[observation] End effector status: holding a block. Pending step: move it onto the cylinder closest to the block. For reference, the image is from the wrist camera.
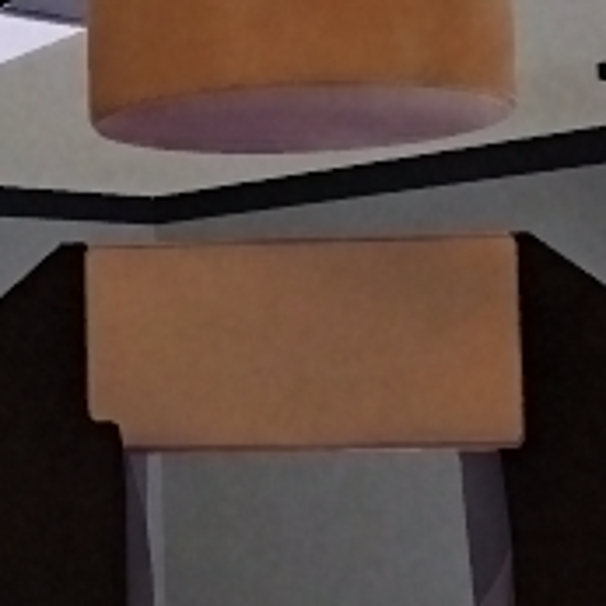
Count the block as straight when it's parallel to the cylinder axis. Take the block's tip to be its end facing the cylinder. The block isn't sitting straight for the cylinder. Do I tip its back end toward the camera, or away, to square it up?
Away
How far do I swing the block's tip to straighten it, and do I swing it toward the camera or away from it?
2.6°, toward the camera
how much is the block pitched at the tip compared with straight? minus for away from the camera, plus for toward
-2.6°
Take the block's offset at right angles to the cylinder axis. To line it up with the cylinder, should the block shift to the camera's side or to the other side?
the camera's side
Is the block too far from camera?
Yes
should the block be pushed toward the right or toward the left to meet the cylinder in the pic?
toward the right
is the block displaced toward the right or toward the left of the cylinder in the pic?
toward the left
